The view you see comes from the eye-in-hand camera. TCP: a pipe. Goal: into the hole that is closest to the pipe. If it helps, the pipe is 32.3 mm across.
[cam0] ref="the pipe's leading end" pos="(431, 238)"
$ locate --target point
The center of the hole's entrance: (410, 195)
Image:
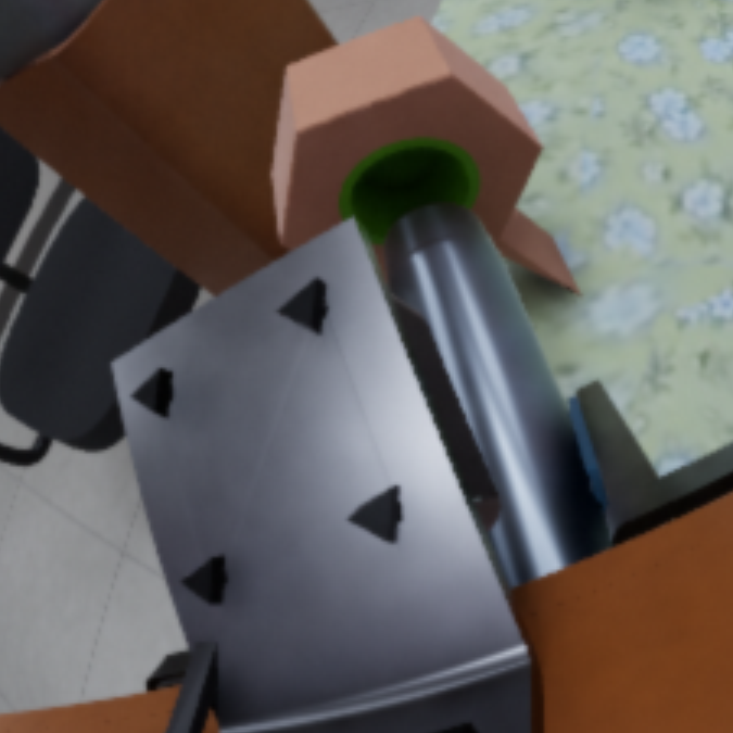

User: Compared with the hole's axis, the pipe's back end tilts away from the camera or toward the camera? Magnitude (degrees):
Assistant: Toward, 2°
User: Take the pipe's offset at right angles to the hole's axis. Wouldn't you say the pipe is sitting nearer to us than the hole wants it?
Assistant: No
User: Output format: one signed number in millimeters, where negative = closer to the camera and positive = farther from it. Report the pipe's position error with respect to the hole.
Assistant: 6.4
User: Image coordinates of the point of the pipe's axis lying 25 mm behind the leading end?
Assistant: (455, 303)
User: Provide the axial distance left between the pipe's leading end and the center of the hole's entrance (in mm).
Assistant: 13.1 mm
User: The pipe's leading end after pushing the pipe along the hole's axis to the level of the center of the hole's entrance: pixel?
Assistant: (421, 208)
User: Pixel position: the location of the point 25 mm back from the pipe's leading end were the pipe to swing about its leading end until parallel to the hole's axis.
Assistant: (455, 305)
